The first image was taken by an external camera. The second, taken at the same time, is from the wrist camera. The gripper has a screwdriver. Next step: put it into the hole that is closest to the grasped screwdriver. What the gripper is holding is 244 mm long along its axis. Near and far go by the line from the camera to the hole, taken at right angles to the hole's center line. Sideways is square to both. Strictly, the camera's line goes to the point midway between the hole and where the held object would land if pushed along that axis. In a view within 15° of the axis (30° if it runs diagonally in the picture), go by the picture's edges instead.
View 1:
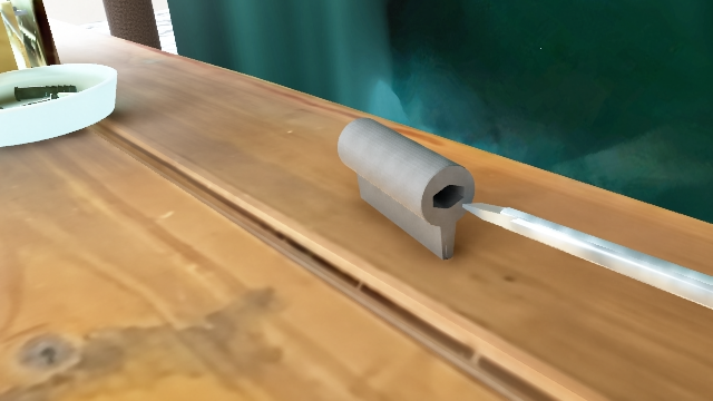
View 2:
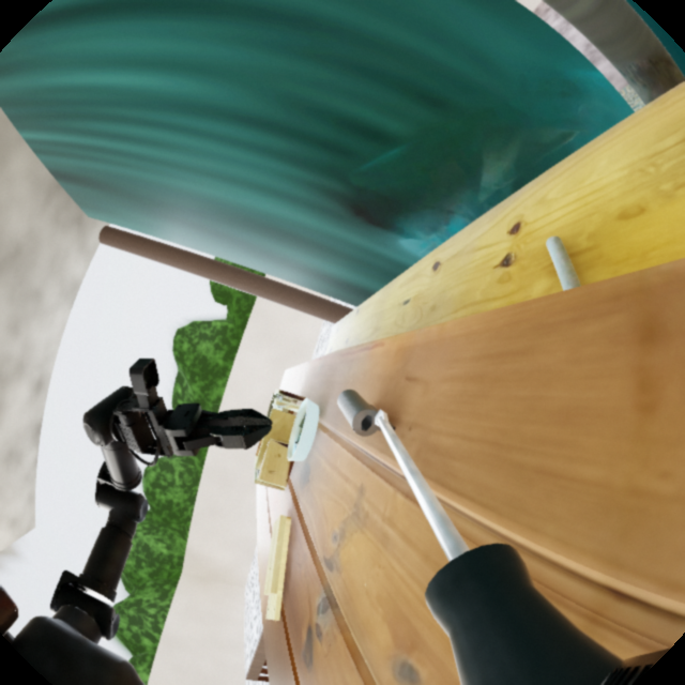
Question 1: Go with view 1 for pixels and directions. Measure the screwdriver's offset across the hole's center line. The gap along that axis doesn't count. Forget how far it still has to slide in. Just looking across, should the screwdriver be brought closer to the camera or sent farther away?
closer

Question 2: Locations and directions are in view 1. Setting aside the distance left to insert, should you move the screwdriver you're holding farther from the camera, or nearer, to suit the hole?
Nearer

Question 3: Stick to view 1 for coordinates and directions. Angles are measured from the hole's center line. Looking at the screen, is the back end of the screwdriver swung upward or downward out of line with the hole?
upward

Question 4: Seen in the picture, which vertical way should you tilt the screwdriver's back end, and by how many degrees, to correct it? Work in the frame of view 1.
Down, 7°

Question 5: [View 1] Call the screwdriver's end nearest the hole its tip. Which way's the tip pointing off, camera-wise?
Away from the camera.

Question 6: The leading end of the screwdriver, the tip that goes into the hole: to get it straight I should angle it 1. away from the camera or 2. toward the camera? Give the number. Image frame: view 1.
2

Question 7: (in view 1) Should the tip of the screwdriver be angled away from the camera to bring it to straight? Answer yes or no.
no
